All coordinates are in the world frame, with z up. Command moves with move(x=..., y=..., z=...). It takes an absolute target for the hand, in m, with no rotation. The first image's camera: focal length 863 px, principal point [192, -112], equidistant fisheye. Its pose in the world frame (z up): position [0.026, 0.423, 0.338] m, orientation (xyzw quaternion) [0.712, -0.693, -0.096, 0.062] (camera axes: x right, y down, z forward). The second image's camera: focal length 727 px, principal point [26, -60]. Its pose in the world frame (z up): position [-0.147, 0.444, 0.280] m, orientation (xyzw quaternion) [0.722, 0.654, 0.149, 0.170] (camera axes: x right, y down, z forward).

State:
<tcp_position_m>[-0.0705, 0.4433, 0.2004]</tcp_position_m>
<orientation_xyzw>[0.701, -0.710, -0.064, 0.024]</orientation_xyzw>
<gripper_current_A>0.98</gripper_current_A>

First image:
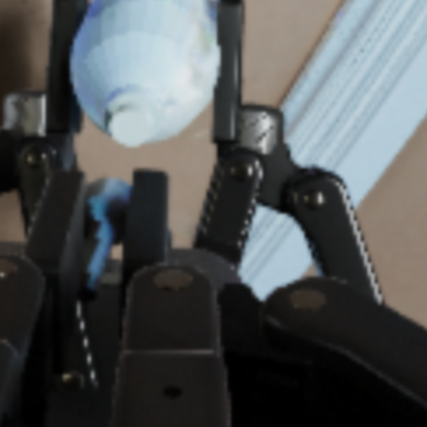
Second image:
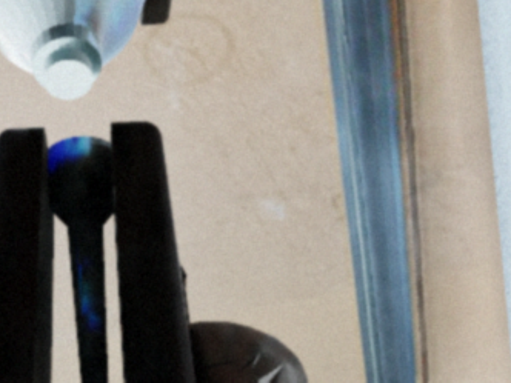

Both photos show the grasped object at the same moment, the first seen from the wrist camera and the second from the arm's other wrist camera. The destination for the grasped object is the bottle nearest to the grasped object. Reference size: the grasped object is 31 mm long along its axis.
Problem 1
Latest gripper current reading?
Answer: 0.98 A

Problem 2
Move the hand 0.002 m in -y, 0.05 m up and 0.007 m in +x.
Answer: move(x=-0.0635, y=0.4413, z=0.2504)
